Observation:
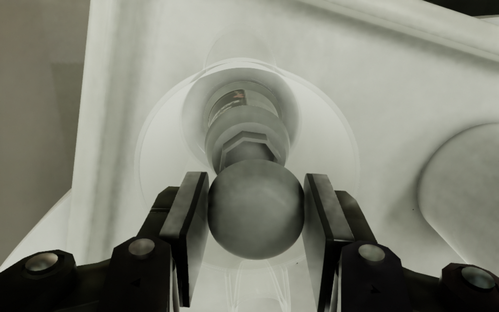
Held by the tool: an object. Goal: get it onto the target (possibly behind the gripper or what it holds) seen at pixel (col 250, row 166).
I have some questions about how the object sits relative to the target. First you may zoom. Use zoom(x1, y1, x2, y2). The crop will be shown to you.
zoom(160, 90, 350, 280)
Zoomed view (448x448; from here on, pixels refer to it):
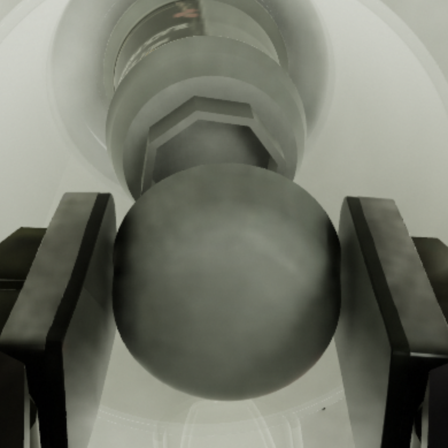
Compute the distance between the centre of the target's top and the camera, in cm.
14.4 cm
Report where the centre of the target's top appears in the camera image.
x=213, y=180
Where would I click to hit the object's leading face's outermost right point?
x=342, y=255
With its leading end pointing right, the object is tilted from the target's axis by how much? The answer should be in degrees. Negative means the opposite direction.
+5
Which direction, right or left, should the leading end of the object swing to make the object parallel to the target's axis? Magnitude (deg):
left, 5 deg
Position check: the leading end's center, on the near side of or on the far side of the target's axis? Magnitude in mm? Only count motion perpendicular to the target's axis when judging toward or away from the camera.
0 mm
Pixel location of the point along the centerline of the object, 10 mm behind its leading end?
x=225, y=310
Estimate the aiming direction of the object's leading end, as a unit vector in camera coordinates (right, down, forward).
[0.03, -0.40, 0.92]
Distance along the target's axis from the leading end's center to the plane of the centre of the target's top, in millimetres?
31 mm
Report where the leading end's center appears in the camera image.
x=226, y=268
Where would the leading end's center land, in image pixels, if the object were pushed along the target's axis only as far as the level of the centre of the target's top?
x=212, y=180
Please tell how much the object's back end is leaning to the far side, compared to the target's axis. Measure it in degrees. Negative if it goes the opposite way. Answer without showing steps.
+1
